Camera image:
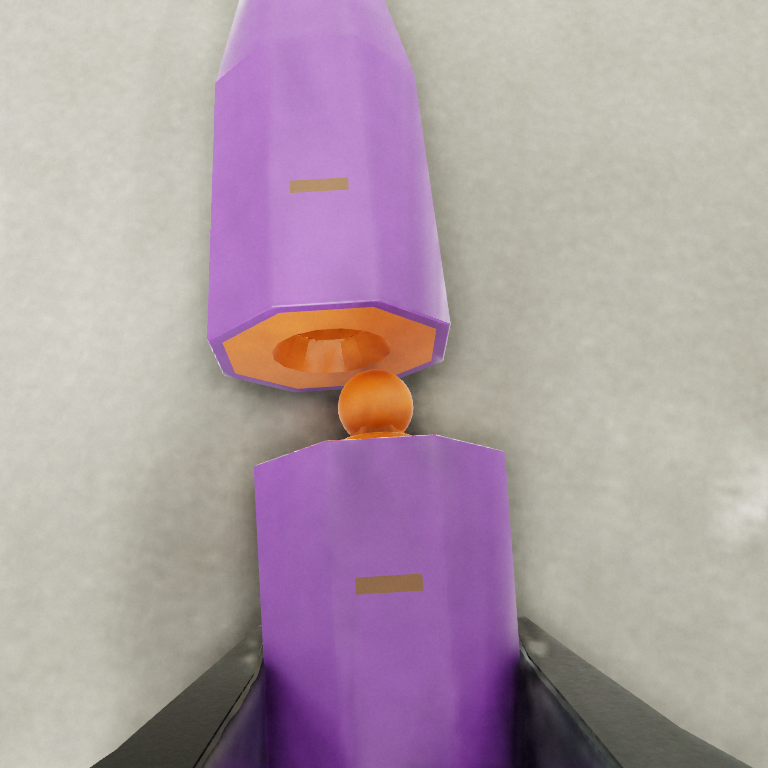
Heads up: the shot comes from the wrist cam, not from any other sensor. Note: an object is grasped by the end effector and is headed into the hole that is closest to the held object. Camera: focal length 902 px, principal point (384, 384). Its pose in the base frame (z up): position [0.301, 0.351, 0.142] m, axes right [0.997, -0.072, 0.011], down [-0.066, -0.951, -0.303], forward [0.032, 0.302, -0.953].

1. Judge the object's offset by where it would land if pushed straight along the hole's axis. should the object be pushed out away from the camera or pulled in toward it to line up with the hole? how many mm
pulled in toward the camera, 2 mm
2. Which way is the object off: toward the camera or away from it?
Away from the camera, 2 mm.
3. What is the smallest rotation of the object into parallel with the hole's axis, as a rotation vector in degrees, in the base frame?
[1, 0, 1]
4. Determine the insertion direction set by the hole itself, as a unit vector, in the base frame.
[0.00, 1.00, -0.02]
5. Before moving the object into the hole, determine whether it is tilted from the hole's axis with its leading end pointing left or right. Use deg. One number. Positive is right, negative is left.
1
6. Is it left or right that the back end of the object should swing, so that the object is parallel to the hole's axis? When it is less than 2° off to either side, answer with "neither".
neither
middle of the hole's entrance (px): (331, 351)
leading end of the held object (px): (373, 372)
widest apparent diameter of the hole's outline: 113 px
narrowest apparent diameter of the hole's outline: 40 px
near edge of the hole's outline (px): (329, 329)
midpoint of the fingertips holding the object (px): (388, 653)
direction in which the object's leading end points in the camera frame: [-0.06, -0.94, 0.33]
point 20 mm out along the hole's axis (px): (339, 485)
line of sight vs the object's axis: 70°
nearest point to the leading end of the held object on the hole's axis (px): (332, 369)
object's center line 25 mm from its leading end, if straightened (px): (385, 540)
